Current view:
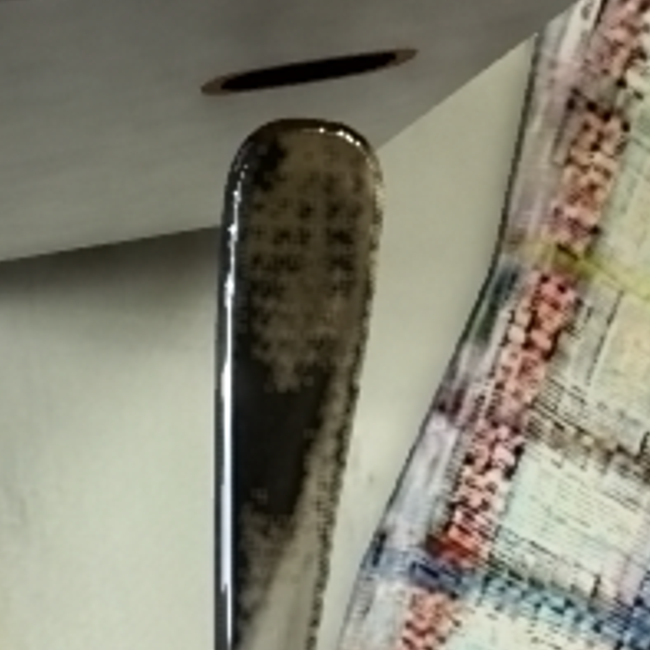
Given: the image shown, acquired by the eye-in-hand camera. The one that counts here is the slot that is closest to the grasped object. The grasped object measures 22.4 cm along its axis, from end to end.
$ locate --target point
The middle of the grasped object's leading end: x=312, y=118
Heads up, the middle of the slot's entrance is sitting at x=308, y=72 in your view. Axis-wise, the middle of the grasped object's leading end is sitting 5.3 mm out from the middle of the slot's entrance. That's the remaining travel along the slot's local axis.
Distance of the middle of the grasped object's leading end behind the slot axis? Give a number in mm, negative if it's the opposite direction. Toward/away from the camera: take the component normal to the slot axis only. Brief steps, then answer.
Leading end at x=312, y=118, slot at x=308, y=72
Gap along the axis ≈ 5.3 mm
Pushed straight in, it lands at x=305, y=68
Its miss has a component of 4.4 px toward the viewer
Scale that way ≈ 2.48 px/mm
Offset = 4.4 / 2.48 = 1.8 mm
=> -1.8
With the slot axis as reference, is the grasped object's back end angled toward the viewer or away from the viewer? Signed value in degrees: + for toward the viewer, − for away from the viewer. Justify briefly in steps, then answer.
If it were straight, the grasped object would be seen about 77° from end-on
It's seen about 78° from end-on
Its back end leans 78 - 77 = 1° away from the viewer, so its leading end points toward the viewer
=> -1
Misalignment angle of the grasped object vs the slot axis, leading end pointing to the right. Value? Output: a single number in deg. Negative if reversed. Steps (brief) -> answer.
Leading end at x=312, y=118
50 mm back along its center line: x=273, y=561
If it were straight, that would be at x=370, y=556
The difference has a component of 96.1 px to the left
At about 8.32 px/mm, that's 96.1 / 8.32 = 11.6 mm
Its back end leans asin(11.6 / 50) = 13° that way, so its leading end points to the right
=> 13
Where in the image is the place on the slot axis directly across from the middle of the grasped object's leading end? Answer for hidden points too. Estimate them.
x=315, y=121
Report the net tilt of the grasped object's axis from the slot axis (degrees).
13°
